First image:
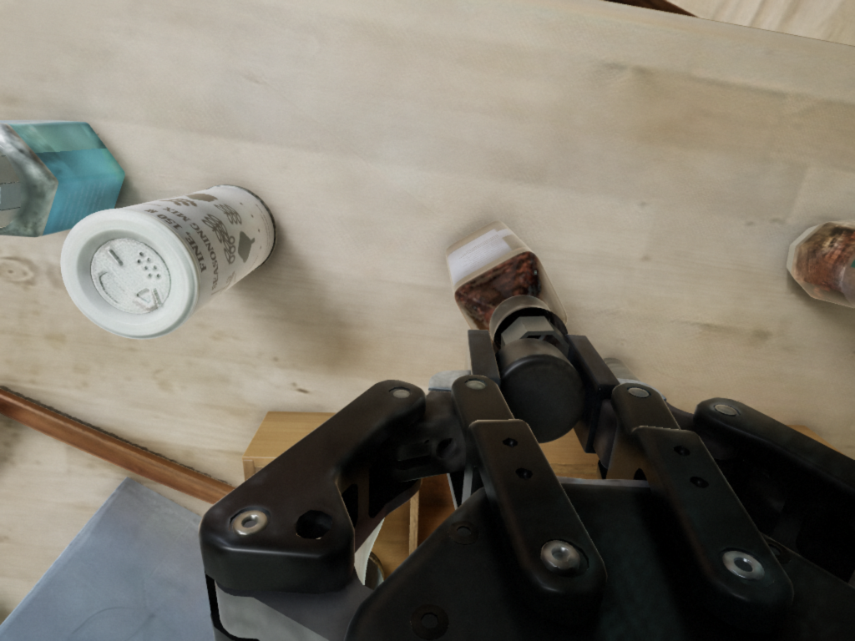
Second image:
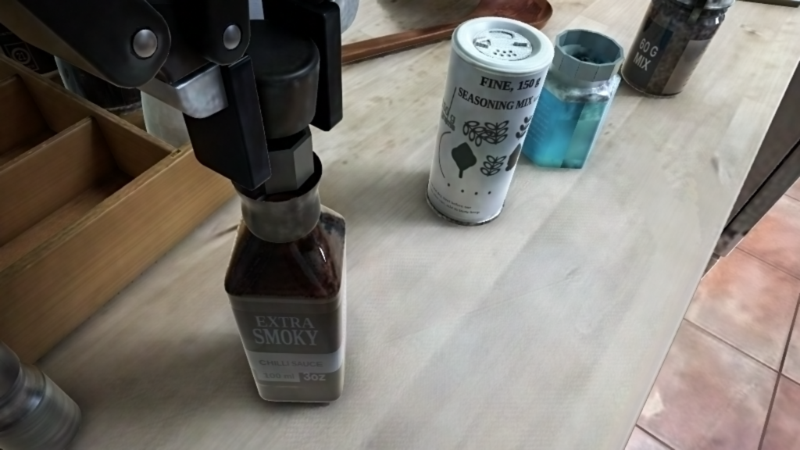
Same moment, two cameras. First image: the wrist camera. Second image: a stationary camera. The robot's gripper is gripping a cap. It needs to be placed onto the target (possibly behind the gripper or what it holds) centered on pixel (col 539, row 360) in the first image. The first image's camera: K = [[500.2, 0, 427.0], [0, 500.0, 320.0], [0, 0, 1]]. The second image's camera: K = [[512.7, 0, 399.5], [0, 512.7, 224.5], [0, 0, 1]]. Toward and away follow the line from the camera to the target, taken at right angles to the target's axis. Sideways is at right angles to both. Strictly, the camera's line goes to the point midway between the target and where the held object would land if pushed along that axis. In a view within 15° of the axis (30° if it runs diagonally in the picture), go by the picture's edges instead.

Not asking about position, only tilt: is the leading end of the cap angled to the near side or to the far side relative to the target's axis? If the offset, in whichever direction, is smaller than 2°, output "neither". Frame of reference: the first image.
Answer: far side
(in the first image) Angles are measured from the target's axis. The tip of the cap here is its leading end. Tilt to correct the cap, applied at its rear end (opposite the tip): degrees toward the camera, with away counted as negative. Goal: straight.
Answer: -5°
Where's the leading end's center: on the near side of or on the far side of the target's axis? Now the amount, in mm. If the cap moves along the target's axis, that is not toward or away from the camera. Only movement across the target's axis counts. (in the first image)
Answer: far side, 2.0 mm
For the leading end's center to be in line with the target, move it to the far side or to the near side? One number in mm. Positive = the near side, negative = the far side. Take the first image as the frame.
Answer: 2.0
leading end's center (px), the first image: (527, 378)
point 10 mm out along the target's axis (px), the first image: (547, 374)
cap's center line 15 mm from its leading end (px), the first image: (537, 397)
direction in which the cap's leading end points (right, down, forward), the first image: [0.01, -0.25, 0.97]
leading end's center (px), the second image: (266, 106)
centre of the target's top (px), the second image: (271, 129)
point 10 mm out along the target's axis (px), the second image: (266, 99)
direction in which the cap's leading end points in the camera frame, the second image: [-0.16, 0.62, 0.77]
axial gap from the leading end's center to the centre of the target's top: 3.4 mm
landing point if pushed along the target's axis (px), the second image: (268, 116)
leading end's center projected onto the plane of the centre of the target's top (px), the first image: (525, 373)
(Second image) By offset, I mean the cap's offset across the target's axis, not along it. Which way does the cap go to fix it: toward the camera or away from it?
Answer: Toward the camera, 6.2 mm.
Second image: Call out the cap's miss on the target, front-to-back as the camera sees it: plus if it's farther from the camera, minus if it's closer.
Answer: +6.2 mm
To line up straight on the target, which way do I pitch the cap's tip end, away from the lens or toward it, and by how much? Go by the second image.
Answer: Toward the lens, 2°
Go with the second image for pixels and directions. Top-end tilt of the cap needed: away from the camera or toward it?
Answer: The top end needs tilting 2° away from the camera.
